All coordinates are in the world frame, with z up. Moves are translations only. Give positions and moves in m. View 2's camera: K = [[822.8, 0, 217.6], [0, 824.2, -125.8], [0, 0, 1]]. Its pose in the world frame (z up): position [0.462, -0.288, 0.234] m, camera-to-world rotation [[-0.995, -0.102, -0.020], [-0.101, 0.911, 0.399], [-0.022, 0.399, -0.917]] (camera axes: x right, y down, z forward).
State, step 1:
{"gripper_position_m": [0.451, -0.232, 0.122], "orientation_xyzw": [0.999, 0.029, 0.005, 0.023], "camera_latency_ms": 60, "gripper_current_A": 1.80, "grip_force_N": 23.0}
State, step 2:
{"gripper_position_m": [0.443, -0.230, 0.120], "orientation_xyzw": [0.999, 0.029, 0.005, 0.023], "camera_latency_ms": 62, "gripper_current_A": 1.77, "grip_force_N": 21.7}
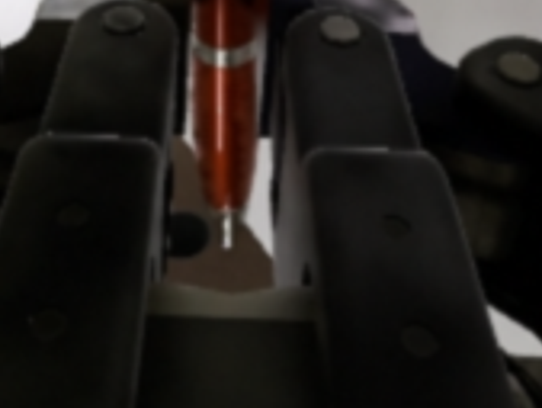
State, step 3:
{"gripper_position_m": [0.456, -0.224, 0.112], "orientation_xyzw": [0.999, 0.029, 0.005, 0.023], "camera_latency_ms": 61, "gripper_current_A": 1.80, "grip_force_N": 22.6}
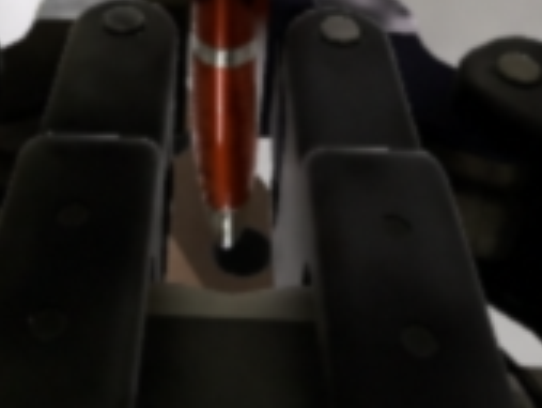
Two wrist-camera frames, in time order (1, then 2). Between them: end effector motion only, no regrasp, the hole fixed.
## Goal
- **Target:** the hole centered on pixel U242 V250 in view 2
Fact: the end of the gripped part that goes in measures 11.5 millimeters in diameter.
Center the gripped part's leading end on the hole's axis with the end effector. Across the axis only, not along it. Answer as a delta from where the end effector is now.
[-0.003, 0.000, -0.002]
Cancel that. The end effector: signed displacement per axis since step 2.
[0.013, 0.006, -0.008]
